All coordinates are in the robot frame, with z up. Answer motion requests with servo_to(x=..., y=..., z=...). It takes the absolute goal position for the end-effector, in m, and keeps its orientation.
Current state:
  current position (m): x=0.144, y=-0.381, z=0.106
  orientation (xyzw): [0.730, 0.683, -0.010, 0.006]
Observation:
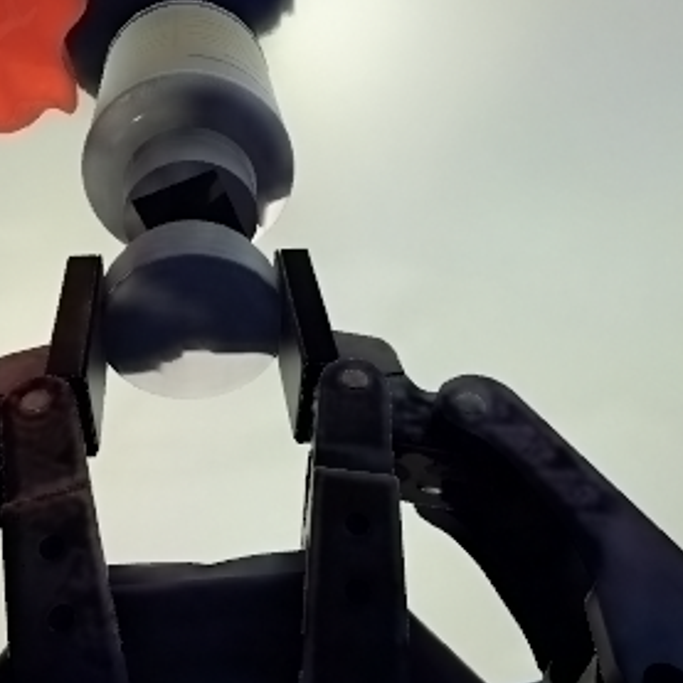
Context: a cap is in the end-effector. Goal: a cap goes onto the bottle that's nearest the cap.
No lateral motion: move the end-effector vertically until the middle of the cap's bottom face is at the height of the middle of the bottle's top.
servo_to(x=0.144, y=-0.381, z=0.093)

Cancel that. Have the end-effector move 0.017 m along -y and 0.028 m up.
servo_to(x=0.144, y=-0.398, z=0.134)
